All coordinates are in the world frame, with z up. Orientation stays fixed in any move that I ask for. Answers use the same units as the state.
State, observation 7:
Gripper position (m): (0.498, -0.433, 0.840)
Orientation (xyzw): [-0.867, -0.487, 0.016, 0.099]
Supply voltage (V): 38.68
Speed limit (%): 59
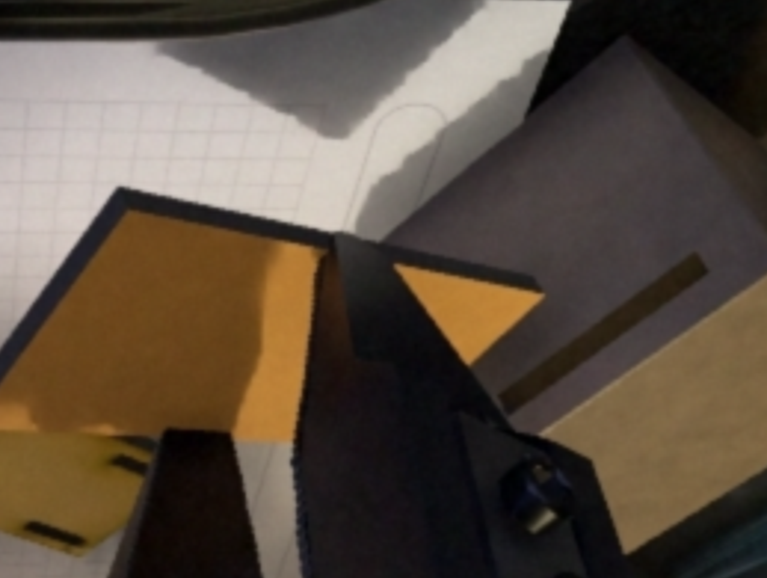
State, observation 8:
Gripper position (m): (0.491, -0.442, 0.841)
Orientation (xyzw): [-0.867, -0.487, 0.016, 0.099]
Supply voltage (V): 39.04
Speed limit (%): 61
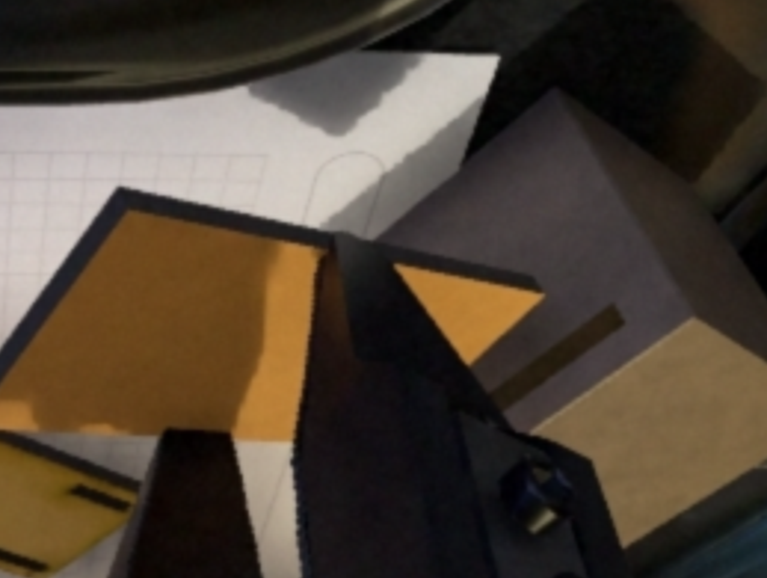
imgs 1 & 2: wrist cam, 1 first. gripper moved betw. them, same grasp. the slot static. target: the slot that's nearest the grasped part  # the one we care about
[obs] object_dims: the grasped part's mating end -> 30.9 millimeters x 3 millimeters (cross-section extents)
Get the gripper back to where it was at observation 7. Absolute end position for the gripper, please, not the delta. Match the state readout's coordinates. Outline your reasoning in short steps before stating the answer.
Now at (0.491, -0.442, 0.841)
Move by (0.007, 0.009, -0.001)
x: 0.491 + 0.007 = 0.498
y: -0.442 + 0.009 = -0.433
z: 0.841 - 0.001 = 0.840
Final answer: (0.498, -0.433, 0.840)
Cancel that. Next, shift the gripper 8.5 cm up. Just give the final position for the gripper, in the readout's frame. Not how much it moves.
(0.491, -0.442, 0.926)
